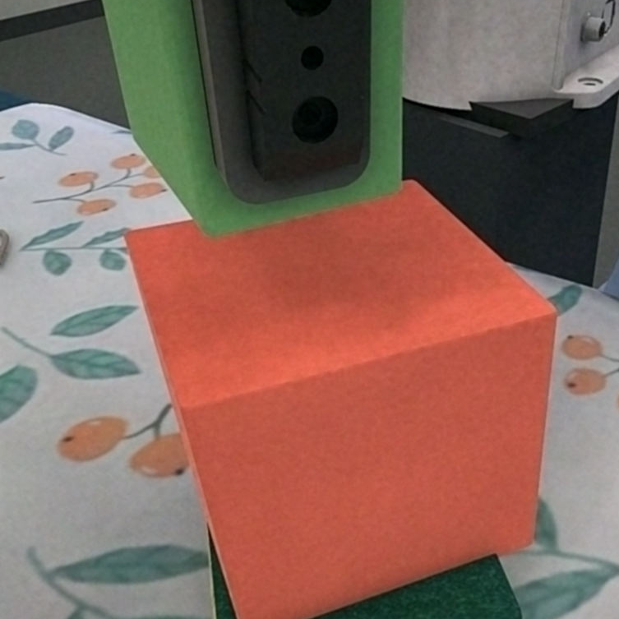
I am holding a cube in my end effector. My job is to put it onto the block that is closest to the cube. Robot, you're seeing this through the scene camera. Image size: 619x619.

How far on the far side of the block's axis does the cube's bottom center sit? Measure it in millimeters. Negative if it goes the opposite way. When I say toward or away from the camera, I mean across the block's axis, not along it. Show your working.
Bottom at (264, 166), block at (321, 266)
Gap along the axis ≈ 25.0 mm
Pushed straight on, it lands at (283, 288)
Its miss has a component of 17.8 px toward the camera
Scale that way ≈ 2.49 px/mm
Offset = 17.8 / 2.49 = 7.1 mm
Final answer: -7.1
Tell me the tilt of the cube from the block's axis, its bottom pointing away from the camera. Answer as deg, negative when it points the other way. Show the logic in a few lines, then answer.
Bottom at (264, 166)
10 mm back along its center line: (257, 111)
If it were straight, that would be at (255, 109)
The difference has a component of 2.5 px toward the camera
At about 2.0 px/mm, that's 2.5 / 2.0 = 1.2 mm
Its top leans asin(1.2 / 10) = 7° that way, so its bottom points away from the camera
Final answer: 7
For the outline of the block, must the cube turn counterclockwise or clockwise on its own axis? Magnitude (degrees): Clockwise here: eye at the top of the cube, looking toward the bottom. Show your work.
Across its bottom, its midline runs from (157, 189) to (362, 144)
Matched to the block, that would run from (156, 186) to (364, 147)
So it's rolled about 3° counterclockwise
Final answer: clockwise, 3 degrees
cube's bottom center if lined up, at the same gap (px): (308, 147)
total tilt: 7 degrees
